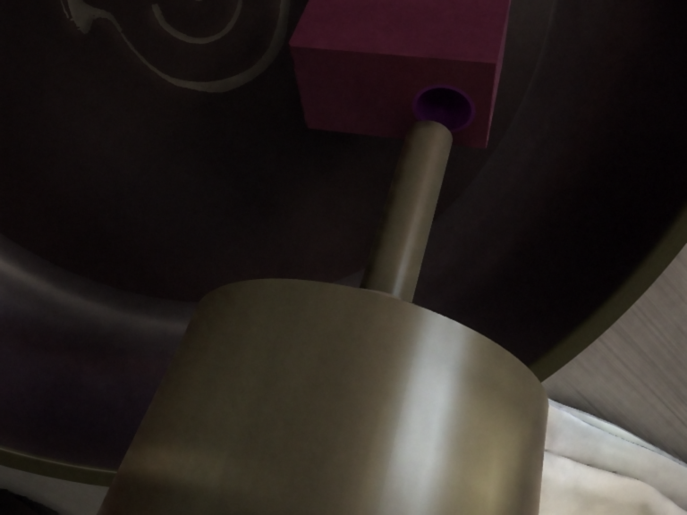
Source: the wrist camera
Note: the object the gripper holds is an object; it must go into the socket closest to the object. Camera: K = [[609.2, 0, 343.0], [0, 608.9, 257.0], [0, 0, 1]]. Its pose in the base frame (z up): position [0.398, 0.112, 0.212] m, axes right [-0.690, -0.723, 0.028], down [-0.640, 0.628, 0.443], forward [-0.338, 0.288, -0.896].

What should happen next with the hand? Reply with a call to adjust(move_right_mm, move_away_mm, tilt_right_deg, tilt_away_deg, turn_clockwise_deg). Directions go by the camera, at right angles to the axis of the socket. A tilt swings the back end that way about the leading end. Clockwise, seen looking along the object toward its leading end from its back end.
adjust(1.4, -5.9, 1, -1, 0)
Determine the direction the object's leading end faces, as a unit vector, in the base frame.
[0.17, -0.57, -0.81]
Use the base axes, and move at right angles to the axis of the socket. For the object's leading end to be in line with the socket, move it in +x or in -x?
+x
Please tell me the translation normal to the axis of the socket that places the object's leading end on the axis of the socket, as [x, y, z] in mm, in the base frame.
[2.3, -4.4, 3.4]
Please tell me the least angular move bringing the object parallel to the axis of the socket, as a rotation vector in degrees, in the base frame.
[1, 0, 0]
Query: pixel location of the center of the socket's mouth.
(443, 109)
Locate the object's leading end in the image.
(429, 137)
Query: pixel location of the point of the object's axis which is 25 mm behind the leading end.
(404, 228)
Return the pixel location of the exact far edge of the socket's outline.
(438, 129)
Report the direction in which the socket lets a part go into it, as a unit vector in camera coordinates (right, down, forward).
[0.26, -0.82, 0.51]
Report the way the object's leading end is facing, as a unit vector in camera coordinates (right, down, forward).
[0.27, -0.82, 0.50]
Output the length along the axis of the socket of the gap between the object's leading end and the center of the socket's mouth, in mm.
3
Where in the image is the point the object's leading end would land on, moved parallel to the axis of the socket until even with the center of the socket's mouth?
(432, 127)
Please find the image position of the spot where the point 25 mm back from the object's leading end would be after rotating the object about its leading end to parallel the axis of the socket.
(406, 228)
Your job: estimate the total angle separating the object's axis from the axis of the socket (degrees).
1
